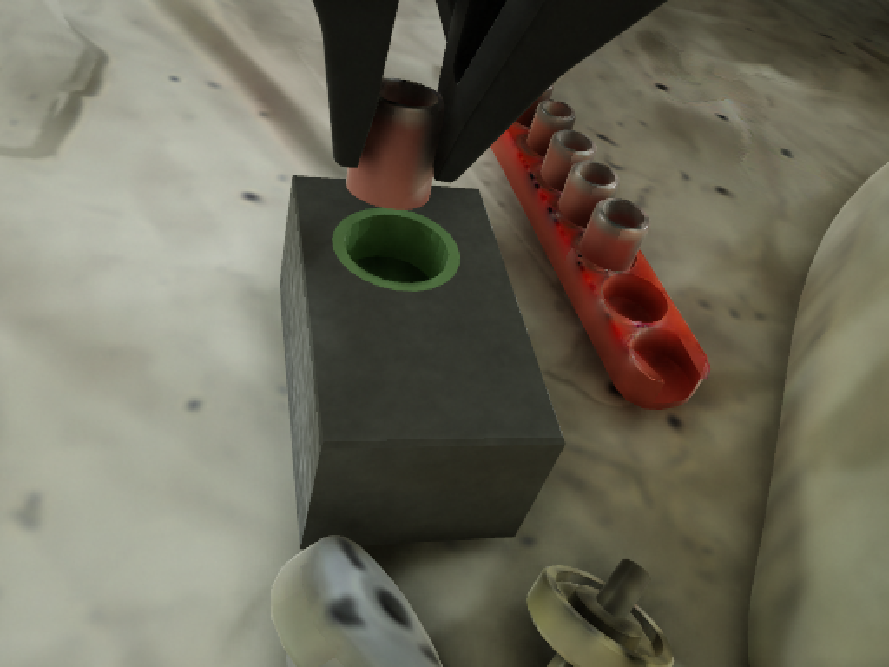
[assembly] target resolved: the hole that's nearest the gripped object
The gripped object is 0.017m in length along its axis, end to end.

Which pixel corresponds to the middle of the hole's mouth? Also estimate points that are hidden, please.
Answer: (397, 247)
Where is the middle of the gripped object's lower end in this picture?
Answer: (387, 189)
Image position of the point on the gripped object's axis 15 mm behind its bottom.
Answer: (404, 103)
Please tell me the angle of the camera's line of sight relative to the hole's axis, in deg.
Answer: 51 degrees
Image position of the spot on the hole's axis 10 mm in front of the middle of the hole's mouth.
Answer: (408, 201)
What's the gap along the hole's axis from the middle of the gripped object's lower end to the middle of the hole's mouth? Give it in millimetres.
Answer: 10.3 mm
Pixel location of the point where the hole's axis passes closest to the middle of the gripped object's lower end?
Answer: (408, 200)
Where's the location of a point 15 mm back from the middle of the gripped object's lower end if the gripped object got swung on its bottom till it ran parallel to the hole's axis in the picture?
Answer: (404, 111)
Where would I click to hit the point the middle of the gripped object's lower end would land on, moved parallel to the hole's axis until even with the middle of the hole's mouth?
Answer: (377, 237)
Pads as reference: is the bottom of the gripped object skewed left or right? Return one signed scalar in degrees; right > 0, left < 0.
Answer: 0
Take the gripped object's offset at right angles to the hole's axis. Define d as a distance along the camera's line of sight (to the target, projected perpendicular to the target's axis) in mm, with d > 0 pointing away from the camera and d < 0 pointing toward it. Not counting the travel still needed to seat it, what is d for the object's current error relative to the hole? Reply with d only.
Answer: 1.5
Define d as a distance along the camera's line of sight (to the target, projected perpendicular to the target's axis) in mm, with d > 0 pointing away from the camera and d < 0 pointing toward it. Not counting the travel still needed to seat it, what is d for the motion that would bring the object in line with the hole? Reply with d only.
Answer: -1.5
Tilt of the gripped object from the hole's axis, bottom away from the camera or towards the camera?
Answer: towards
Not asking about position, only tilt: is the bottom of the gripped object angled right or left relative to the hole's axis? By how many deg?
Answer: right, 2 degrees
